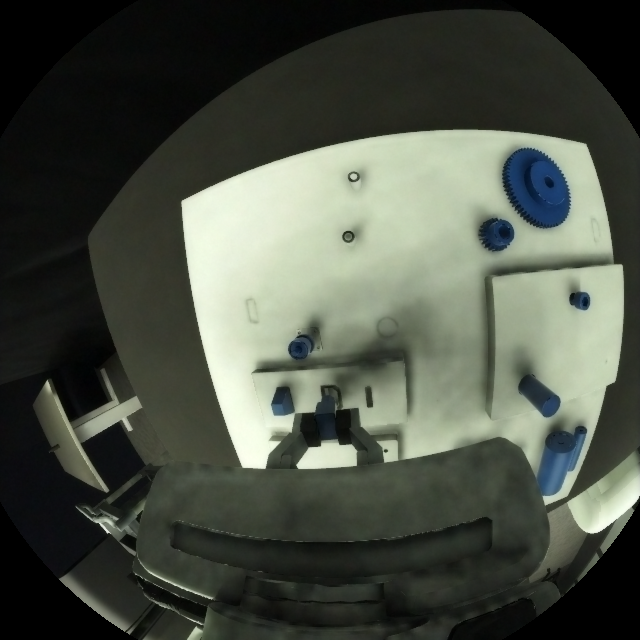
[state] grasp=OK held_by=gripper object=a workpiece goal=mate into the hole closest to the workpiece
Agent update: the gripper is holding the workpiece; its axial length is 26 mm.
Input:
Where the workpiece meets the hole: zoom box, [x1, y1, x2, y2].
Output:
[280, 350, 380, 450]
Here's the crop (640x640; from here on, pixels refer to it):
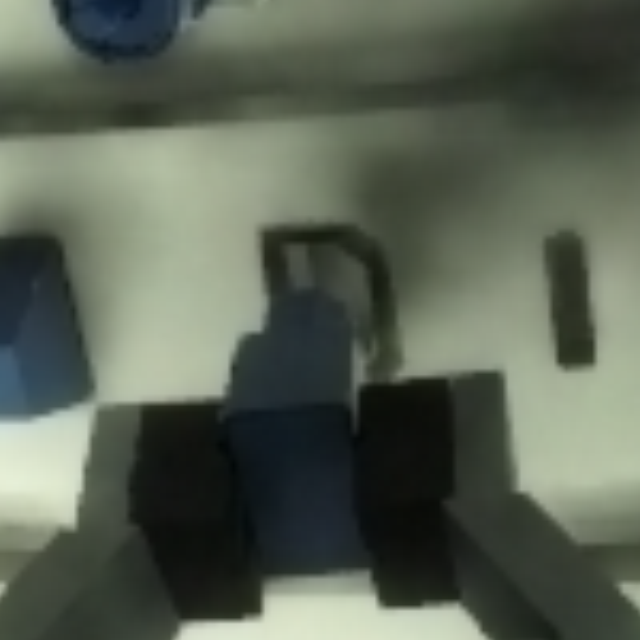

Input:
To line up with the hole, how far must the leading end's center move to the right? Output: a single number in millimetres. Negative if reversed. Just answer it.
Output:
-0.5

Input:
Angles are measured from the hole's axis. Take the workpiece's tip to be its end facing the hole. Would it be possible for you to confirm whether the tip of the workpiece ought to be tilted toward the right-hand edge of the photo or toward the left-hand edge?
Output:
It ought to be tilted toward the right-hand edge.

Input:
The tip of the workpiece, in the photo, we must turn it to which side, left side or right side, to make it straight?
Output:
right

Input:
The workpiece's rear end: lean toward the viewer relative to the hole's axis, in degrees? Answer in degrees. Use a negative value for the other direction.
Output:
-1
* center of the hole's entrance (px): (333, 312)
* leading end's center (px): (320, 356)
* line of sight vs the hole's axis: 30 degrees
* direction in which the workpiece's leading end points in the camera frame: [0.10, -0.24, 0.97]
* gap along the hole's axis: 10.6 mm
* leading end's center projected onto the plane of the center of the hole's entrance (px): (338, 312)
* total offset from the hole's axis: 0.6 mm
